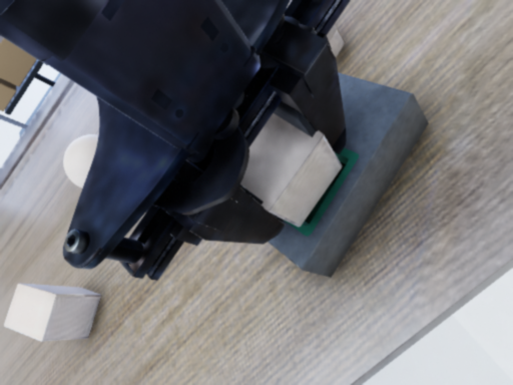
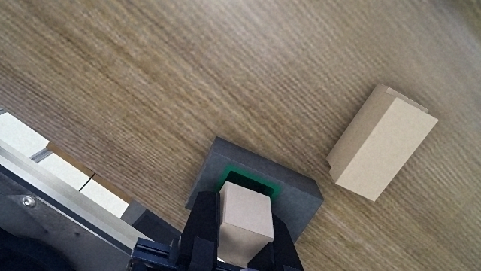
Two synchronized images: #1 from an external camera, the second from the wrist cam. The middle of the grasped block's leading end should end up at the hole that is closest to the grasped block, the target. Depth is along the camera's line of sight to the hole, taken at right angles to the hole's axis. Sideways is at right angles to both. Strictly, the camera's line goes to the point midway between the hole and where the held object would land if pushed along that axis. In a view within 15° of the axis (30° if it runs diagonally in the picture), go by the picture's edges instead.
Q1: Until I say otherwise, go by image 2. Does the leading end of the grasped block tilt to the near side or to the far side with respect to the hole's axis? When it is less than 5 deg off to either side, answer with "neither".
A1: Near side

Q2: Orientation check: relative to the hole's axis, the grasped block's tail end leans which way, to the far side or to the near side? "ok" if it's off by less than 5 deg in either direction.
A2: Far side

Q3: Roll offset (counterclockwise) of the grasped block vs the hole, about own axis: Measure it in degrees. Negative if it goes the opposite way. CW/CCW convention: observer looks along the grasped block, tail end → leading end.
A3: -1

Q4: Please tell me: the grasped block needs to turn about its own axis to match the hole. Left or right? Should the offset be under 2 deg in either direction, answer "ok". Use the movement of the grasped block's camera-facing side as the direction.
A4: ok

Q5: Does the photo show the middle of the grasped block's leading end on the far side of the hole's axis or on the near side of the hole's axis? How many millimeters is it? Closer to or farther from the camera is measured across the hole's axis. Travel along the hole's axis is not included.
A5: Far side, 0.1 mm
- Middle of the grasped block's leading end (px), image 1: [292, 179]
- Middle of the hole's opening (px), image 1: [301, 177]
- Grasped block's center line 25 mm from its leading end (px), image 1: [270, 156]
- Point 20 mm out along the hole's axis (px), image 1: [275, 161]
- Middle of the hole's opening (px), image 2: [242, 198]
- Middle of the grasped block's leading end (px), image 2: [238, 204]
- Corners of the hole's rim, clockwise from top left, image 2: [230, 169], [275, 189], [253, 225], [210, 207]
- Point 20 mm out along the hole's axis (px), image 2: [242, 218]
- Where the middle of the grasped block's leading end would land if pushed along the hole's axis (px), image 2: [238, 198]
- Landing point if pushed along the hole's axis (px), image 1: [299, 183]
